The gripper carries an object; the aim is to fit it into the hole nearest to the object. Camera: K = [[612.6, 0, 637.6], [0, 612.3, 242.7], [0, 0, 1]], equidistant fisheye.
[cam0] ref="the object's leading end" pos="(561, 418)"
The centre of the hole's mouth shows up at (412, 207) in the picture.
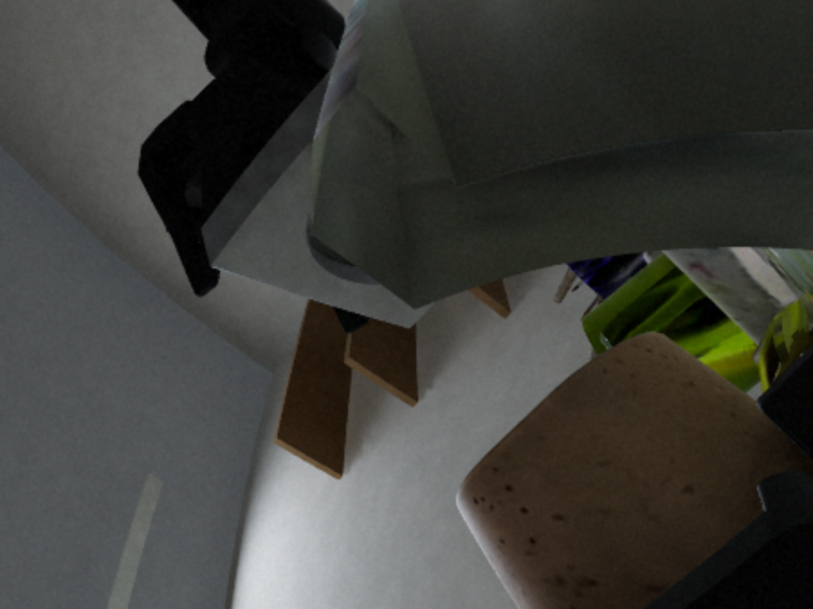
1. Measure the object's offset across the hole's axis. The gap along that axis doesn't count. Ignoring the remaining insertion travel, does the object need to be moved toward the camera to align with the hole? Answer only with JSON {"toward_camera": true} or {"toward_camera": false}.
{"toward_camera": false}
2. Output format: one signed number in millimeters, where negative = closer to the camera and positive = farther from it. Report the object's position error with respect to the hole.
-14
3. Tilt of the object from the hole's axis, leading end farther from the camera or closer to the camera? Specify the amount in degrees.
6° closer
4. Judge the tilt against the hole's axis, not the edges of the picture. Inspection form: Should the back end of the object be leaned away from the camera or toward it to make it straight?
The back end should be leaned 6° toward the camera.
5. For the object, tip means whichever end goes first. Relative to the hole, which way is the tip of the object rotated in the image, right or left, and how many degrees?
Left, 6 degrees
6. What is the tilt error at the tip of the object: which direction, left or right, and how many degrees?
Left, 6°
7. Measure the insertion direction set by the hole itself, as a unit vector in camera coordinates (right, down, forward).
[-0.60, -0.68, 0.42]
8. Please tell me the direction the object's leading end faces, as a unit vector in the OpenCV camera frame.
[-0.68, -0.67, 0.31]
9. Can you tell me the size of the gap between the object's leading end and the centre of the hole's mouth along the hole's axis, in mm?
107
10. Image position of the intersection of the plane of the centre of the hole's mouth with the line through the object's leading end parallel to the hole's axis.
(406, 182)
